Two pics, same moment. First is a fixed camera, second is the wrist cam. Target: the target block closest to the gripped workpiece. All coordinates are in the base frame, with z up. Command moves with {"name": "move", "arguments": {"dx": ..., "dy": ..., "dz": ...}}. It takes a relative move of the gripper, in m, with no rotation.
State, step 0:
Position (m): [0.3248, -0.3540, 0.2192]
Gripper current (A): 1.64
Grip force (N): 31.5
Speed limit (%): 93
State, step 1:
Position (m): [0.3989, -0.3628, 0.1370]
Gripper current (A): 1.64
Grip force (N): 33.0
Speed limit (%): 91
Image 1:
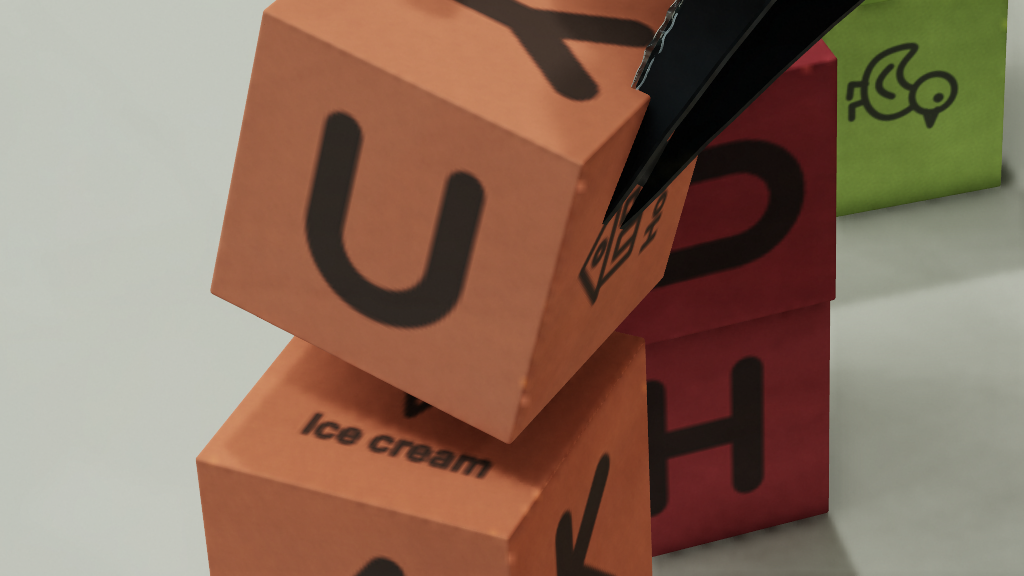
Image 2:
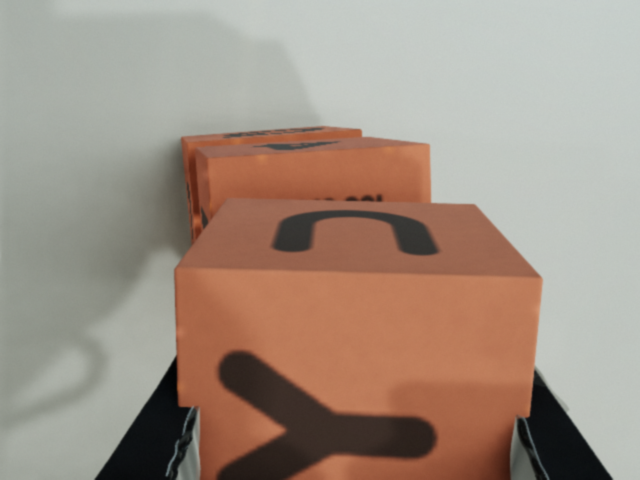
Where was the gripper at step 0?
[0.3248, -0.3540, 0.2192]

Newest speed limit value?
91%

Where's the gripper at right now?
[0.3989, -0.3628, 0.1370]

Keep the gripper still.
{"name": "move", "arguments": {"dx": 0.0000, "dy": 0.0000, "dz": 0.0000}}
